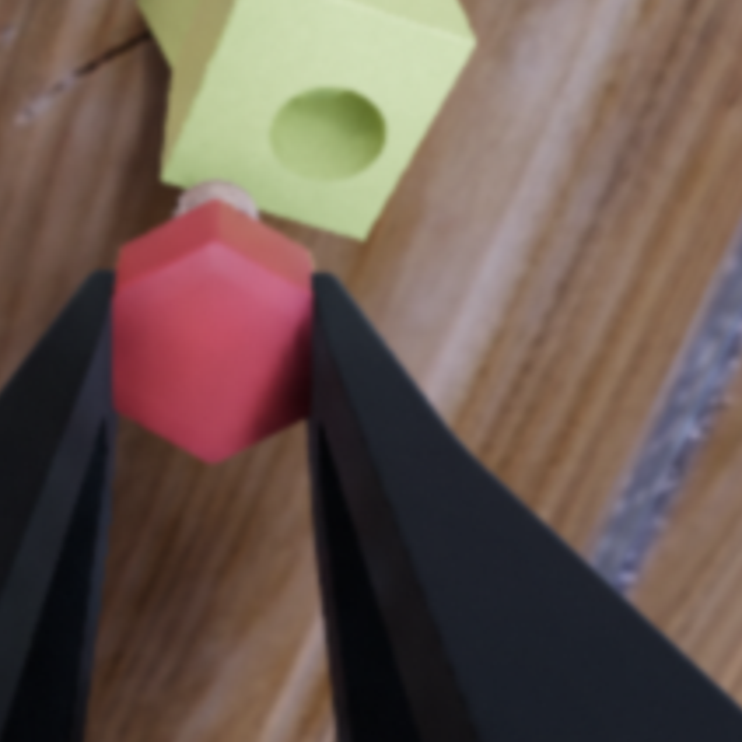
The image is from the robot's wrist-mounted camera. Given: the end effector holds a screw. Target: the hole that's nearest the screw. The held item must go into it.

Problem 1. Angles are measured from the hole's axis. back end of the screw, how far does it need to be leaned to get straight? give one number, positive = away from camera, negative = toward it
+18°
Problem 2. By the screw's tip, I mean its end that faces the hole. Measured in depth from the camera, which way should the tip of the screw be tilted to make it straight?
Toward the camera
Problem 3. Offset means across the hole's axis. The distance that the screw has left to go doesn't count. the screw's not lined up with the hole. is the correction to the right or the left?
to the right
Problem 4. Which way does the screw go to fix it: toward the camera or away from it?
Toward the camera, 10.1 mm.
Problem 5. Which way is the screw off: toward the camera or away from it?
Away from the camera, 10.1 mm.
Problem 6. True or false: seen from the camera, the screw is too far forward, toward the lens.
False
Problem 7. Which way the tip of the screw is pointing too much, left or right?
It points too much to the left.
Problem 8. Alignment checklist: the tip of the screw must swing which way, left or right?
right
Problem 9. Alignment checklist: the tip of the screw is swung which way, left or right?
left
